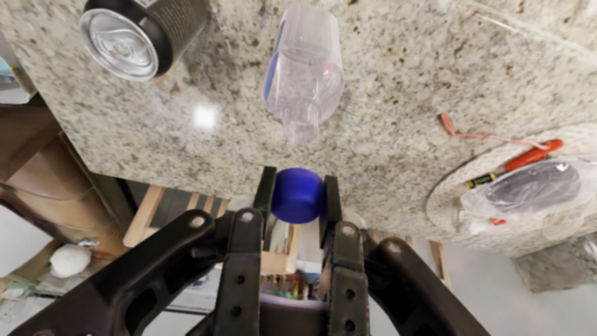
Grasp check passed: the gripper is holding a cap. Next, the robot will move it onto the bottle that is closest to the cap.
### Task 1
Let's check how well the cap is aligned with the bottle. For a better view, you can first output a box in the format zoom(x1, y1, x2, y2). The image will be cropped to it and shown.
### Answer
zoom(210, 40, 380, 210)
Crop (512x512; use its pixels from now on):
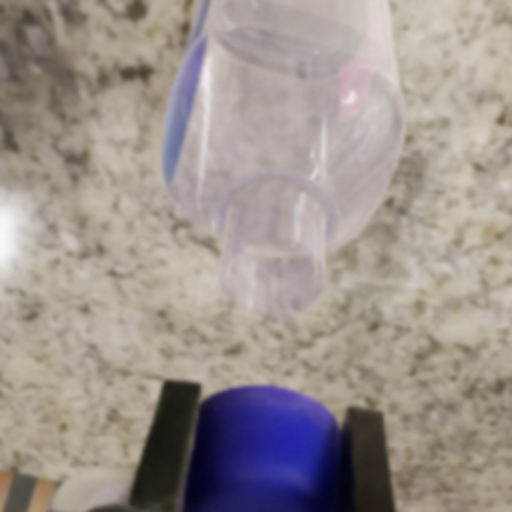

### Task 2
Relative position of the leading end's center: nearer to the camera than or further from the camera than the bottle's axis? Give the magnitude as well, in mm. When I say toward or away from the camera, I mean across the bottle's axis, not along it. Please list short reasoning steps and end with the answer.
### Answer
Leading end at (264, 434), bottle at (271, 279)
Gap along the axis ≈ 43.2 mm
Pushed straight on, it lands at (275, 289)
Its miss has a component of 9.6 px further from the camera
Scale that way ≈ 3.17 px/mm
Offset = 9.6 / 3.17 = 3.0 mm
Answer: 3.0 mm further

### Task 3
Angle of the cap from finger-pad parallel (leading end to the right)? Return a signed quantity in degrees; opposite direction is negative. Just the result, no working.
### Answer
0

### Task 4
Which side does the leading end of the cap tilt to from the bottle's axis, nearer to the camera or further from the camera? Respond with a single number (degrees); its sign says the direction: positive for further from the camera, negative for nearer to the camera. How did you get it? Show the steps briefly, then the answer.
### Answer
If it were straight, the cap would be seen about 54° from end-on
It's seen about 53° from end-on
Its back end leans 54 - 53 = 1° nearer to the camera, so its leading end points further from the camera
Answer: 1

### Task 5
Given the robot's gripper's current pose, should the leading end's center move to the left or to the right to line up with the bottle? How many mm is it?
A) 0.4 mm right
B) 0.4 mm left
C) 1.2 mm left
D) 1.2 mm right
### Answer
C

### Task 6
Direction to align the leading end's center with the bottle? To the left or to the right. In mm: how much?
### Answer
1.2 mm left
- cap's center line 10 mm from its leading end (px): (260, 476)
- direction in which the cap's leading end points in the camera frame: [0.08, -0.75, 0.65]
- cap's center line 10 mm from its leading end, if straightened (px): (261, 476)
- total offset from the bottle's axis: 3.3 mm
